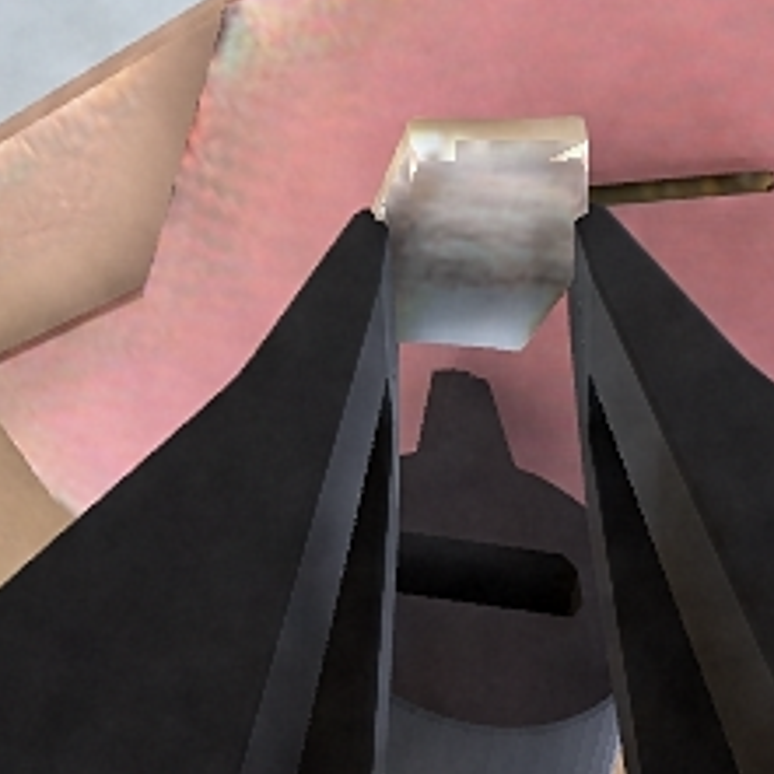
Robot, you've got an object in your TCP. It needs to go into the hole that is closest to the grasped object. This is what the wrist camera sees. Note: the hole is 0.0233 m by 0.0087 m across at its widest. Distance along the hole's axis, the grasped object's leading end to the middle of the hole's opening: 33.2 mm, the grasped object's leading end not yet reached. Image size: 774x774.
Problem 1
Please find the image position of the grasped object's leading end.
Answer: [455, 330]
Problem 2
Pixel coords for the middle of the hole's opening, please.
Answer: [473, 571]
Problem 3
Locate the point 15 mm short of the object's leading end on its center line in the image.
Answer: [482, 221]
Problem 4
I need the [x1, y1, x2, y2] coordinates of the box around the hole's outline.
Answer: [363, 525, 586, 619]
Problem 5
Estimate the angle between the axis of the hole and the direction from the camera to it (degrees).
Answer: 48.3
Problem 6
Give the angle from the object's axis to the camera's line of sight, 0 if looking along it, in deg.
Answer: 38.8
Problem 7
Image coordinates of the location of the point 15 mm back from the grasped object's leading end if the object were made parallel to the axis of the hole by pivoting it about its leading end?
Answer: [483, 188]
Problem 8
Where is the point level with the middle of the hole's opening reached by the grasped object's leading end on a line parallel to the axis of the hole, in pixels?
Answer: [399, 615]
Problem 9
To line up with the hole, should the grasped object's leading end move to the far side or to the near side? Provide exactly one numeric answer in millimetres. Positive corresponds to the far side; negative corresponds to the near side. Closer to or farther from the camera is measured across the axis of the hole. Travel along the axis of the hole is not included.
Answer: 9
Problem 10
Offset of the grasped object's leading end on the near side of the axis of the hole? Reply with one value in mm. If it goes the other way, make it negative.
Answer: 9
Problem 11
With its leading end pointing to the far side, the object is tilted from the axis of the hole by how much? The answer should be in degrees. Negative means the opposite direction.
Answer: 18.2
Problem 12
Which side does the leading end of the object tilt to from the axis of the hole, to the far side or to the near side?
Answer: Far side
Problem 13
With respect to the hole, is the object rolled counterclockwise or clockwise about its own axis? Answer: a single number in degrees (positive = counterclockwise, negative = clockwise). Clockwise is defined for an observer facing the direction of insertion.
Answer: 3.9
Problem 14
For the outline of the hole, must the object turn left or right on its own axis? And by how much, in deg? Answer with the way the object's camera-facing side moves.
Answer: 3.9 degrees left
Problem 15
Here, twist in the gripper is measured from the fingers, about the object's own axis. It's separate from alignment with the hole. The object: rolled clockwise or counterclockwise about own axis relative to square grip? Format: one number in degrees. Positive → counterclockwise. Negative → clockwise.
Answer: 1.5
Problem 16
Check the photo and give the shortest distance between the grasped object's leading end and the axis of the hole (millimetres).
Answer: 11
